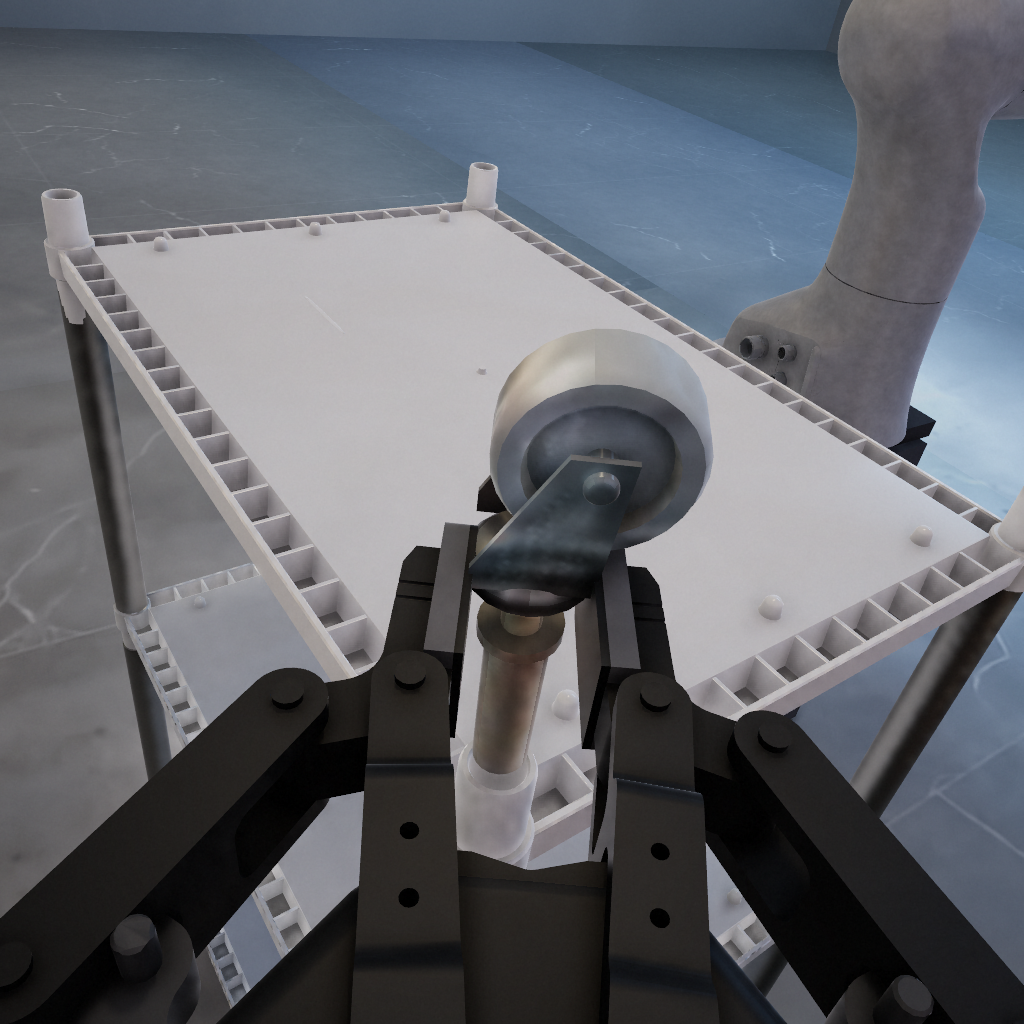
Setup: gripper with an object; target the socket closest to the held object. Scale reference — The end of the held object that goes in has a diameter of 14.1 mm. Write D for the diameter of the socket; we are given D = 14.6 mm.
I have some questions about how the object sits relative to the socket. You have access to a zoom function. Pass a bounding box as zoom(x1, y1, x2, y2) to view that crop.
zoom(400, 530, 690, 820)
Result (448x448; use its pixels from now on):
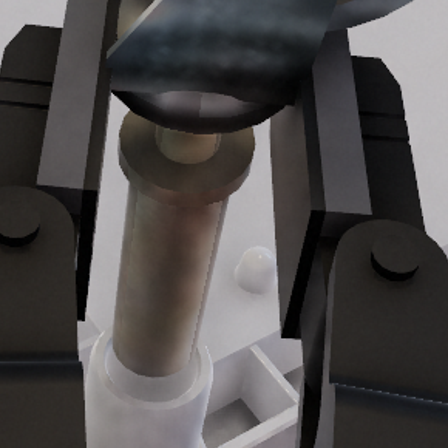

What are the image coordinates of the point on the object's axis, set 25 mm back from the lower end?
(174, 258)

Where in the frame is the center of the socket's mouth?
(152, 360)

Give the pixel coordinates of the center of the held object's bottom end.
(153, 349)

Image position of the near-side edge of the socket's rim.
(145, 399)

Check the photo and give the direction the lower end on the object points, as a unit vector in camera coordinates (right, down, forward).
[-0.13, 0.73, 0.67]

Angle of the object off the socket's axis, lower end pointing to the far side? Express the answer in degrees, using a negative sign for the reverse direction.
+6

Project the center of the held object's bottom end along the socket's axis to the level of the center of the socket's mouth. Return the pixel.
(151, 358)

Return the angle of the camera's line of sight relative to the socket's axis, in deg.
38

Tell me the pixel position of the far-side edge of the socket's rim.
(159, 323)

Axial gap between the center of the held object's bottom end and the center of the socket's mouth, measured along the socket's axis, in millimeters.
2.2 mm

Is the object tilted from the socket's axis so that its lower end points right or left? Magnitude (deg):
1° left
